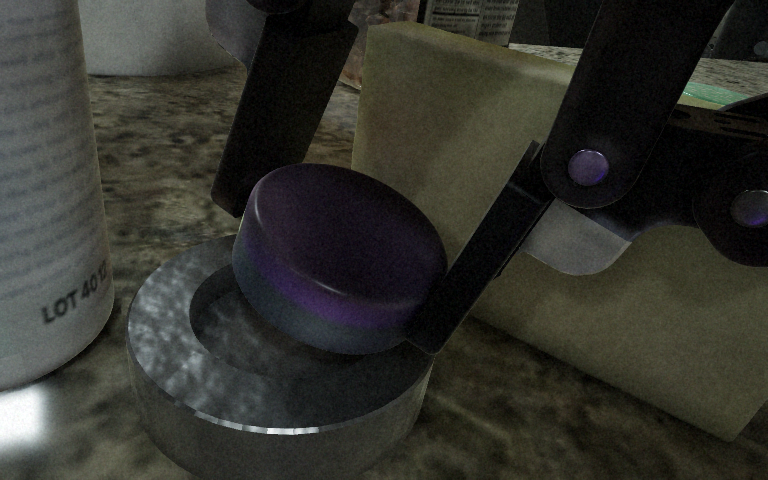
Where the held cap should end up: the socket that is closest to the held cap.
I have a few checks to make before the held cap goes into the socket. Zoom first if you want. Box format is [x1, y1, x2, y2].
[110, 30, 560, 480]
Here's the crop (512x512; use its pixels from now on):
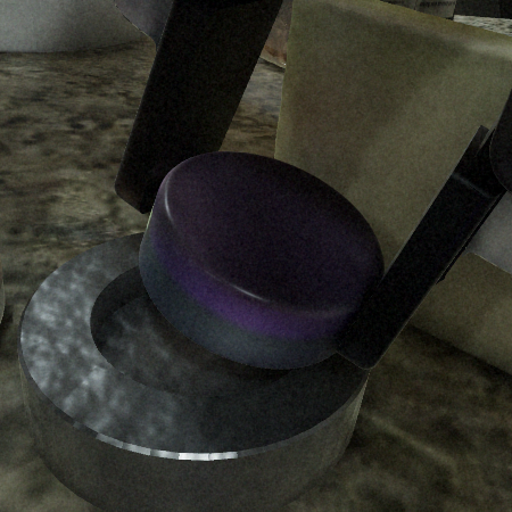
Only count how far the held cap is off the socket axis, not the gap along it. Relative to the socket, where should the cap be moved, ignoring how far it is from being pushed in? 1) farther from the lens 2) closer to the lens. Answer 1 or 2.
1
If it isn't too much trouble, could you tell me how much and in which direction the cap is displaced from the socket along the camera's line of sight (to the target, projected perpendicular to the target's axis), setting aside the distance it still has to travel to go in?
4 mm toward the camera
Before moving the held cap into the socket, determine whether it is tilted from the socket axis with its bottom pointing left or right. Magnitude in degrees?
13.6° left
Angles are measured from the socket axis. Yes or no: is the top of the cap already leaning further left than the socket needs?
no
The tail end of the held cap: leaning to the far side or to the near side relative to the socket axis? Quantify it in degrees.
7.1° to the near side
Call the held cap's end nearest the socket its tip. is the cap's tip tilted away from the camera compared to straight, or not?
yes
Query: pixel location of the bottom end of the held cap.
(252, 278)
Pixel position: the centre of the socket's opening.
(206, 315)
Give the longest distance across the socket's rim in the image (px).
224
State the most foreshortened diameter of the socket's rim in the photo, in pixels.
141
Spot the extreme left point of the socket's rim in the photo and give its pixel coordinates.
(93, 305)
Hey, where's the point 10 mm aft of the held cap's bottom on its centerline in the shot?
(272, 236)
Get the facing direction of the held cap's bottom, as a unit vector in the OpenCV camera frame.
[-0.39, 0.73, 0.57]
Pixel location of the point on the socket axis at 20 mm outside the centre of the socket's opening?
(213, 224)
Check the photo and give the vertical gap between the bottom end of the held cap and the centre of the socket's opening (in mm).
12
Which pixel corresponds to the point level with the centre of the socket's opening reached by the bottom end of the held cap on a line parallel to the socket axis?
(245, 330)
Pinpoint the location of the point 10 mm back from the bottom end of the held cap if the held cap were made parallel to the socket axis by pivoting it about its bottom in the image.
(258, 229)
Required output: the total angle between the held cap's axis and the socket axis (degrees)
15.3
